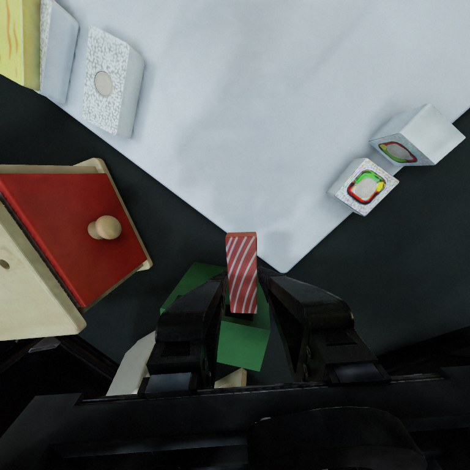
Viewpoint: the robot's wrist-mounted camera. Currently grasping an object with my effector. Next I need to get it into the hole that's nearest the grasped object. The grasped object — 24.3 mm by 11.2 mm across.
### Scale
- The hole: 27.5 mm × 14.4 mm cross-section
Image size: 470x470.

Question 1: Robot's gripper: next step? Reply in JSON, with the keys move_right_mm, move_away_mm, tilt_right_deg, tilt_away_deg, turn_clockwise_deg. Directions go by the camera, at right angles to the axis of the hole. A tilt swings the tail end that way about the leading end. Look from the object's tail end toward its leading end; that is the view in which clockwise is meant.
{"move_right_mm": -4.3, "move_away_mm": -0.4, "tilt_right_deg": 10, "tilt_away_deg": 0, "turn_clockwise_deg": 2}

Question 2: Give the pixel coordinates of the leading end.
x=244, y=309

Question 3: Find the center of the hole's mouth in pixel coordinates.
x=238, y=312

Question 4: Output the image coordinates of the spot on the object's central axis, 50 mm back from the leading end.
x=242, y=262

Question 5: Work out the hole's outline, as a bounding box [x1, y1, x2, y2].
[223, 304, 253, 321]

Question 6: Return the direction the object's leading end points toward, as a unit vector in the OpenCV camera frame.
[0.05, 0.94, 0.34]

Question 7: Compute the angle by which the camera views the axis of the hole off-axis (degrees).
44 degrees

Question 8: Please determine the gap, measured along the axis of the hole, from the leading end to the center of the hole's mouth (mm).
4.9 mm

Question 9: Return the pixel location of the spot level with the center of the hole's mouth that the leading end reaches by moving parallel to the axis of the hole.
x=243, y=312

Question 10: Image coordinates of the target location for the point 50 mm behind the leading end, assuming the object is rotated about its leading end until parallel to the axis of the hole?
x=252, y=263
